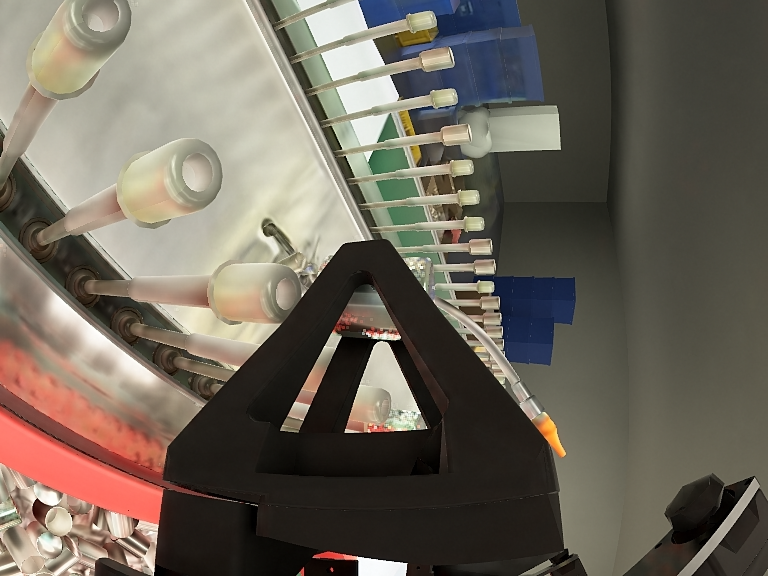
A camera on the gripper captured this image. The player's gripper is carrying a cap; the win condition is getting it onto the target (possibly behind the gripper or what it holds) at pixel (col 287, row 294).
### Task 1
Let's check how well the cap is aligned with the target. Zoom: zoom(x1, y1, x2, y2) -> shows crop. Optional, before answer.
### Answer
zoom(260, 160, 490, 390)
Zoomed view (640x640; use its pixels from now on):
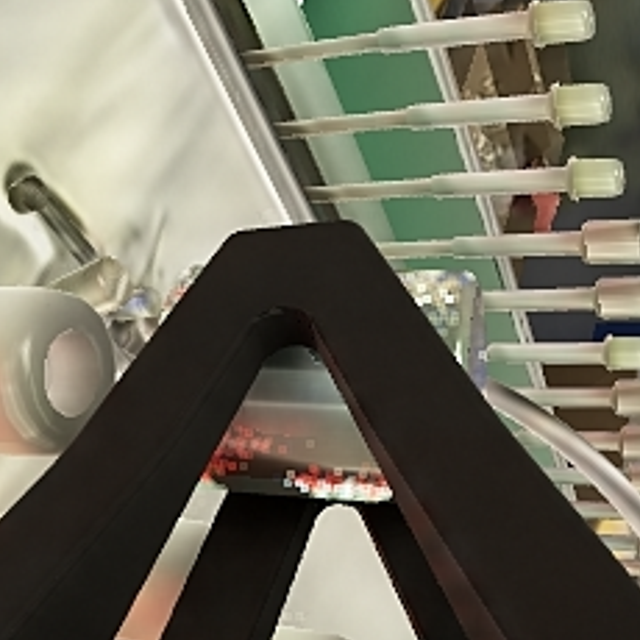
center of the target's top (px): [76, 373]
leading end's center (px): [194, 376]
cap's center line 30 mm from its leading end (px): [455, 388]
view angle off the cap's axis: 69.7°
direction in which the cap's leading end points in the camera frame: [-0.98, -0.04, 0.20]
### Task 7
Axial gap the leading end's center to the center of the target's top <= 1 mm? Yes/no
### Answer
no
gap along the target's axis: 13.3 mm
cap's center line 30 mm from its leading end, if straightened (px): [441, 388]
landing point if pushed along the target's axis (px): [105, 372]
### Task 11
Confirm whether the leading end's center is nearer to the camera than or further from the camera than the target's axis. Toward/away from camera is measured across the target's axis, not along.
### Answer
further
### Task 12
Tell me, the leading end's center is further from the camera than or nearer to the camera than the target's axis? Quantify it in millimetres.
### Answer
further, 5.5 mm
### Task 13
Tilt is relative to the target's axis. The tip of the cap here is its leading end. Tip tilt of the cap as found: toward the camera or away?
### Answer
As found, the tip is tilted 13.4° toward the camera.
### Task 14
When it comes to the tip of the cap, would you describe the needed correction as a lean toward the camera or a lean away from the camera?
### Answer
Away
